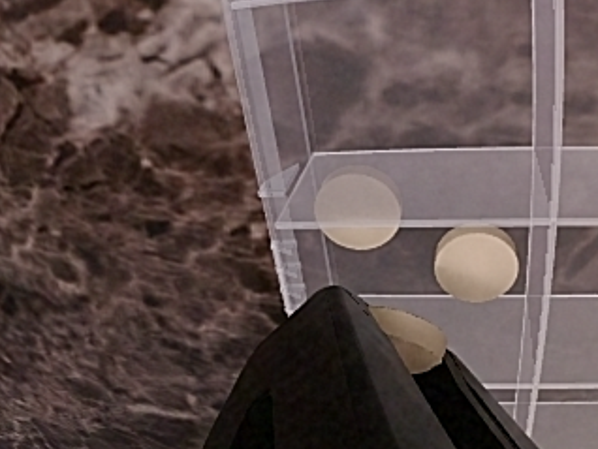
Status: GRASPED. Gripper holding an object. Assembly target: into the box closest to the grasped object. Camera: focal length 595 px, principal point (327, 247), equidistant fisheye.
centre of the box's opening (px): (415, 314)
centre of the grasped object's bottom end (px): (397, 318)
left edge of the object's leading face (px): (345, 306)
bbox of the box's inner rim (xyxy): [276, 226, 549, 385]
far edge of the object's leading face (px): (397, 338)
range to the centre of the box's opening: 7.1 cm
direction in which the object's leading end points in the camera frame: [0.28, -0.85, 0.45]
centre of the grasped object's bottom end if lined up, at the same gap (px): (412, 338)

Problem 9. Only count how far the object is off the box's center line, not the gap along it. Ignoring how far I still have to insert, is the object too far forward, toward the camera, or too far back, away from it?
It's too far forward.

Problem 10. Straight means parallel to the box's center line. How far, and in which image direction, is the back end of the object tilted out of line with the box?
5.9° to the left

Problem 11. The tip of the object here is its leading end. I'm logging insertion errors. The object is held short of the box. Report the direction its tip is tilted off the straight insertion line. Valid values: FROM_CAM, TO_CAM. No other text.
TO_CAM

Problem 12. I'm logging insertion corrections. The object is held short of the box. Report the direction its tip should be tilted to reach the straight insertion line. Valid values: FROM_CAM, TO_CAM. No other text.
FROM_CAM
